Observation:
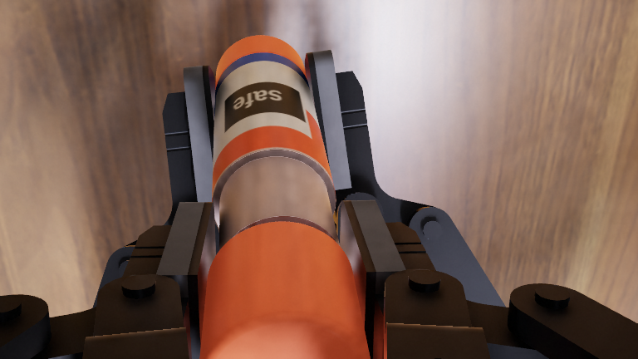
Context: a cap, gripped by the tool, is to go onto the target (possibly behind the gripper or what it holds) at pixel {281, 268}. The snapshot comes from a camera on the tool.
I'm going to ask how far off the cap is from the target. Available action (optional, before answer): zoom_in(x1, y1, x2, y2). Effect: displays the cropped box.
zoom_in(150, 109, 400, 359)
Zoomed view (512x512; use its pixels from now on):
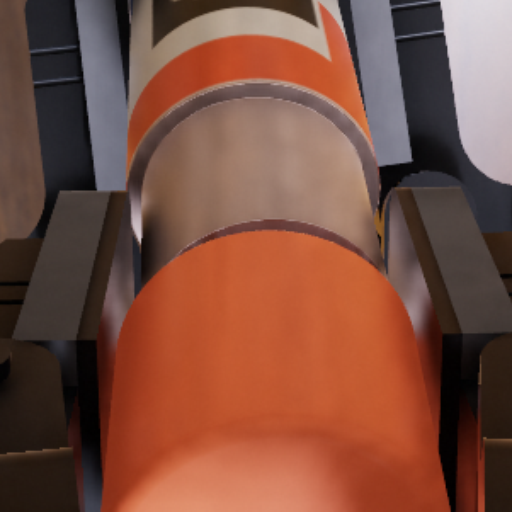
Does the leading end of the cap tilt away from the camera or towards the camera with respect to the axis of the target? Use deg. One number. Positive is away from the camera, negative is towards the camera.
5.1
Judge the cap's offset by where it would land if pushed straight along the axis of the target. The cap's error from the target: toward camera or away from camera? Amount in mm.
Toward camera, 0.8 mm.
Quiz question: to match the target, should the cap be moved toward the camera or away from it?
Away from it
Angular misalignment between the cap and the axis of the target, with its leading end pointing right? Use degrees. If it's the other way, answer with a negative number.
1.5
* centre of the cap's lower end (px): (267, 362)
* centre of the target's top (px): (268, 327)
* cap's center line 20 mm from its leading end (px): (274, 501)
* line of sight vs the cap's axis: 32.5°
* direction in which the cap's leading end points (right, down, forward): [-0.07, -0.42, 0.91]
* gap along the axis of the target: 6.3 mm
